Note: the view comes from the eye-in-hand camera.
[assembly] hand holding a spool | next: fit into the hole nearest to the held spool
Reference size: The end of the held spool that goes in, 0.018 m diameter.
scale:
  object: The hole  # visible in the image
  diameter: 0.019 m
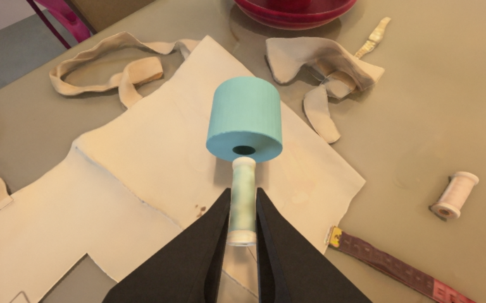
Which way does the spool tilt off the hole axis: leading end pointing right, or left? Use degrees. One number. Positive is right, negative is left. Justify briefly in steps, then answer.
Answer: Leading end at (244, 162)
50 mm back along its center line: (242, 231)
If it were straight, that would be at (240, 232)
The difference has a component of 1.7 px right
At about 1.57 px/mm, that's 1.7 / 1.57 = 1.1 mm
Its rear end leans asin(1.1 / 50) = 1° that way, so its leading end points left
Answer: -1
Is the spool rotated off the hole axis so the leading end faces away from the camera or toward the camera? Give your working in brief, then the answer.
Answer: If it were straight, the spool would be seen about 70° from end-on
It's seen about 58° from end-on
Its rear end leans 70 - 58 = 12° toward the camera, so its leading end points away from the camera
Answer: away
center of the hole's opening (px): (244, 150)
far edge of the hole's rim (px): (243, 155)
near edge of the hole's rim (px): (244, 145)
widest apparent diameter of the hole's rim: 23 px
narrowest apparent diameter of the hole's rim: 9 px
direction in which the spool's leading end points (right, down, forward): [0.03, -0.81, 0.58]
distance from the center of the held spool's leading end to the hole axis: 0.7 mm
